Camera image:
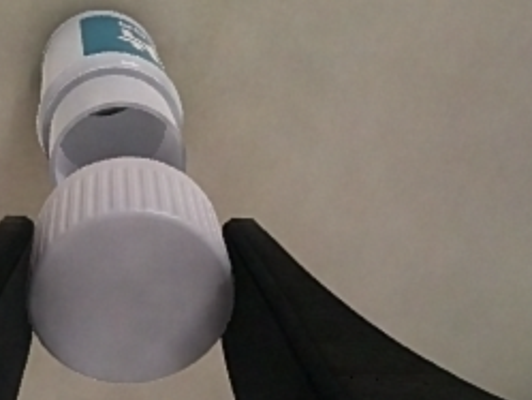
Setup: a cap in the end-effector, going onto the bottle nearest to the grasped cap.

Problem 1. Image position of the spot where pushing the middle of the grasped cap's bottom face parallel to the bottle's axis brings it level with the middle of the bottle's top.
(117, 186)
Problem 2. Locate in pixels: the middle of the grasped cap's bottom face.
(126, 238)
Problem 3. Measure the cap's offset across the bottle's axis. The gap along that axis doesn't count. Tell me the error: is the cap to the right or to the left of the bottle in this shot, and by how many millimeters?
To the left, 1.1 millimeters
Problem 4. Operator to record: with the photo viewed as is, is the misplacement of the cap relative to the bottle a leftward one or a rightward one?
Leftward
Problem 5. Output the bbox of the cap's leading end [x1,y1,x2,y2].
[34, 155, 218, 314]
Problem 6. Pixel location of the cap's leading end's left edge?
(36, 253)
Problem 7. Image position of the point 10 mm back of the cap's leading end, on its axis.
(129, 271)
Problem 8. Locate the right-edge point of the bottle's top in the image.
(186, 152)
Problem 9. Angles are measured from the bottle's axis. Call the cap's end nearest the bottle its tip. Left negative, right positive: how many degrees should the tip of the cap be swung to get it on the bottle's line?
-3.6°
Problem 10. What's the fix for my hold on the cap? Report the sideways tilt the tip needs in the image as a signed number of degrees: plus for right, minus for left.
-3.6°
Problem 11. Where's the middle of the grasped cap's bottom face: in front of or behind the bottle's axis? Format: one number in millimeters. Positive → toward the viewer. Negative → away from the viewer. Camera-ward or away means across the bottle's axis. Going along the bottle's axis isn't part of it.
-5.1
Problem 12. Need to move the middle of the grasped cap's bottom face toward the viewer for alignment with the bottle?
Yes
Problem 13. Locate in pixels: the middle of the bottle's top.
(118, 165)
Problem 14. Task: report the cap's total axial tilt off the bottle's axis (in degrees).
3.8
